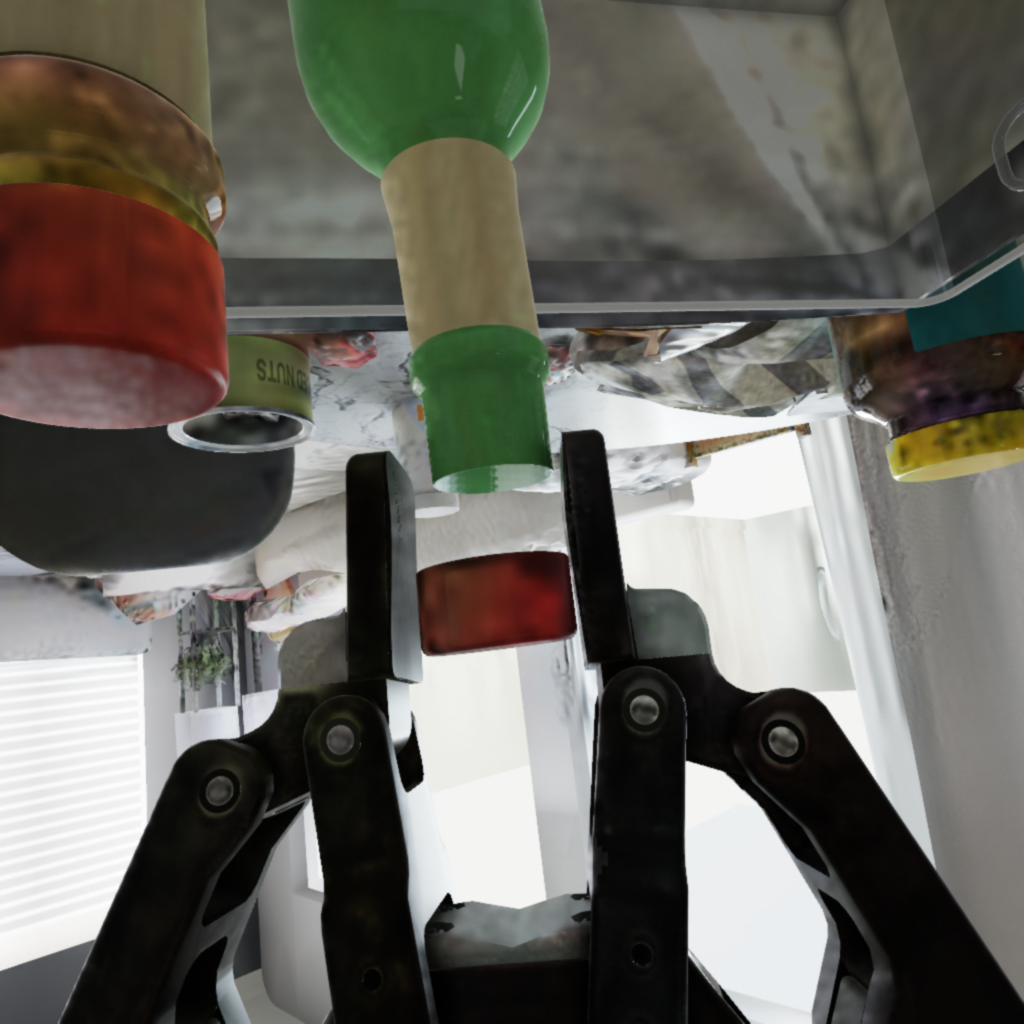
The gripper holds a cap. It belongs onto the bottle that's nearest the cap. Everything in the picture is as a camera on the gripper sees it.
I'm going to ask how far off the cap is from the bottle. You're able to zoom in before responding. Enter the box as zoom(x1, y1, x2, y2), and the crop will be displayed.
zoom(280, 420, 600, 740)
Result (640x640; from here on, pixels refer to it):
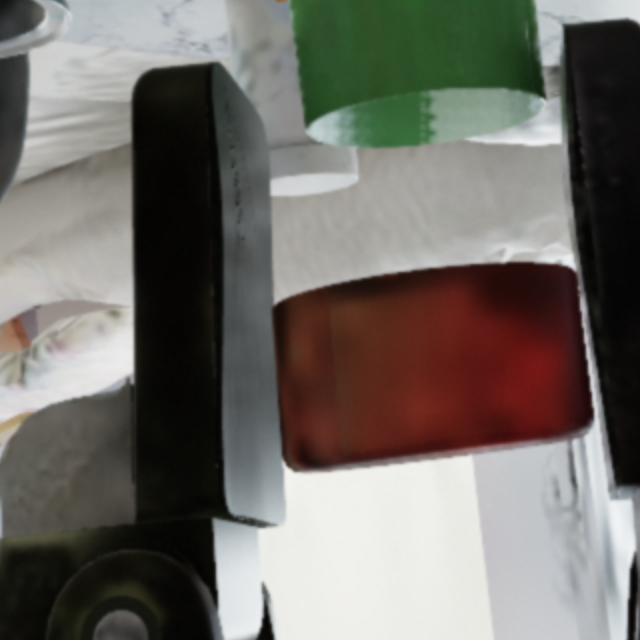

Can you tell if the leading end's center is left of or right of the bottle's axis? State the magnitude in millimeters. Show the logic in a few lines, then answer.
Leading end at (424, 291), bottle at (427, 120)
Gap along the axis ≈ 15.9 mm
Pushed straight on, it lands at (402, 98)
Its miss has a component of 21.9 px left
Scale that way ≈ 11.82 px/mm
Offset = 21.9 / 11.82 = 1.9 mm
Final answer: Left, 1.9 mm

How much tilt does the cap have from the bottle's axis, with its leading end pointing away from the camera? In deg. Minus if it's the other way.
2

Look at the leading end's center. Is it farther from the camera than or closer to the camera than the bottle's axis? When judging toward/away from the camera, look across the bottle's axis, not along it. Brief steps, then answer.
Leading end at (424, 291), bottle at (427, 120)
Gap along the axis ≈ 15.9 mm
Pushed straight on, it lands at (402, 98)
Its miss has a component of 24.1 px closer to the camera
Scale that way ≈ 2.76 px/mm
Offset = 24.1 / 2.76 = 8.7 mm
Final answer: Closer

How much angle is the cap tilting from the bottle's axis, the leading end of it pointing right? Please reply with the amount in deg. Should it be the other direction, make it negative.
0

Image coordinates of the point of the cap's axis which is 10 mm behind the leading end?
(439, 417)

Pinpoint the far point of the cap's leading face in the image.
(427, 310)
